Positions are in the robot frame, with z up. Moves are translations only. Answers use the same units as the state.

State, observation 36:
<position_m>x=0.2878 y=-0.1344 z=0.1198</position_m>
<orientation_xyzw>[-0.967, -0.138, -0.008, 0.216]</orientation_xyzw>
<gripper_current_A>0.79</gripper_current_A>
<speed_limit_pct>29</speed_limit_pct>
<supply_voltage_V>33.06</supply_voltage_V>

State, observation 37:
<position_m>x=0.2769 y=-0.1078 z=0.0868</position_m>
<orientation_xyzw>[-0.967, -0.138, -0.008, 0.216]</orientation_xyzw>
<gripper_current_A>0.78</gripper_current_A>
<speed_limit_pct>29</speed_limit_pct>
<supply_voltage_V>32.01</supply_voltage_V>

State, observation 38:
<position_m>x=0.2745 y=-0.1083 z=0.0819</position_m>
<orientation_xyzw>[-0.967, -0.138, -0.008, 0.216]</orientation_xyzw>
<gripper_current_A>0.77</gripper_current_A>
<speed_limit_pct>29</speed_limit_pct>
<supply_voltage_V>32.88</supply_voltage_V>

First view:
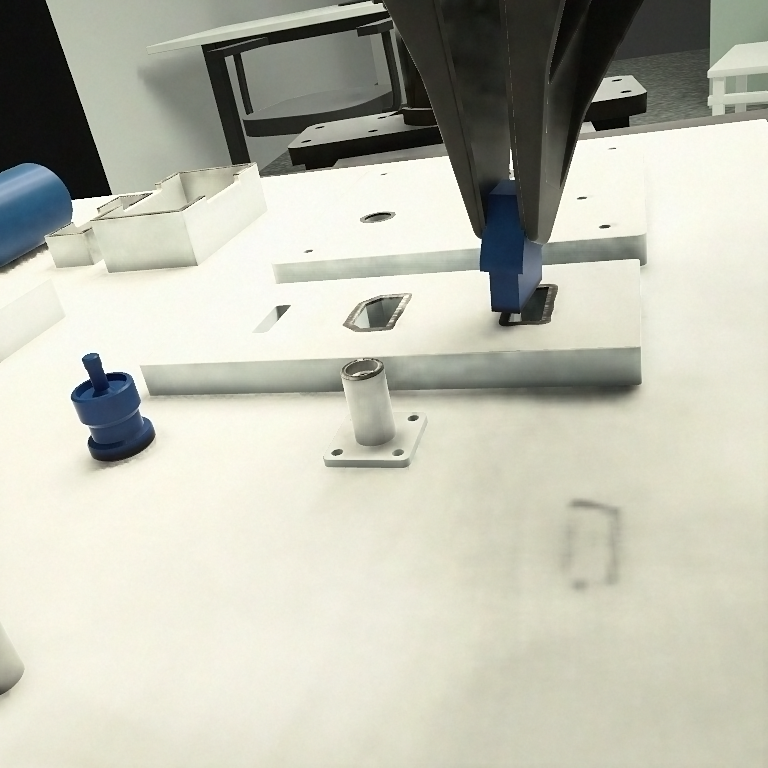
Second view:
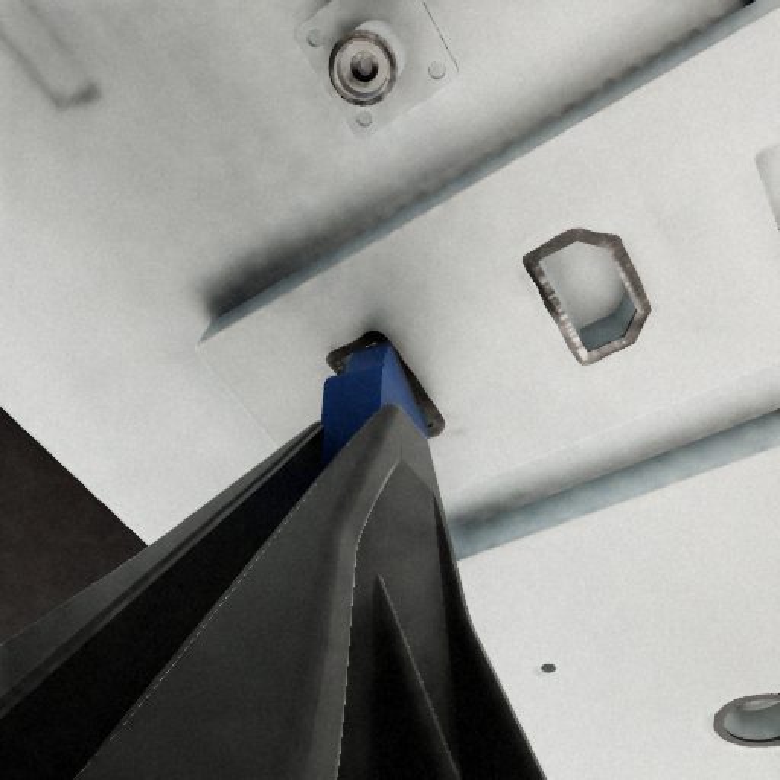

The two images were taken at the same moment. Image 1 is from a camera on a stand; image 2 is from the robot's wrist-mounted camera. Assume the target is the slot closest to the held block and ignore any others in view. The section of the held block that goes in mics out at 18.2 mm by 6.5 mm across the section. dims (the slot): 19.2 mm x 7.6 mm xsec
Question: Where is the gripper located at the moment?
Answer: x=0.2745 y=-0.1083 z=0.0819
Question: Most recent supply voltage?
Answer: 32.88 V
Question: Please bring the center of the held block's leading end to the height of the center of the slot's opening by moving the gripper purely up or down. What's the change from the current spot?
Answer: x=0.0000 y=0.0000 z=-0.0030
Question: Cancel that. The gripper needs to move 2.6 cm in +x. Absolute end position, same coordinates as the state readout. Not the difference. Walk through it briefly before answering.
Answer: Now at x=0.2745 y=-0.1083 z=0.0819
Move by x=0.0260 y=0.0000 z=0.0000
x: 0.2745 + 0.0260 = 0.3005
y: -0.1083 + 0.0000 = -0.1083
z: 0.0819 + 0.0000 = 0.0819
=> x=0.3005 y=-0.1083 z=0.0819
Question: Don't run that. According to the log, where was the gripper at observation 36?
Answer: x=0.2878 y=-0.1344 z=0.1198
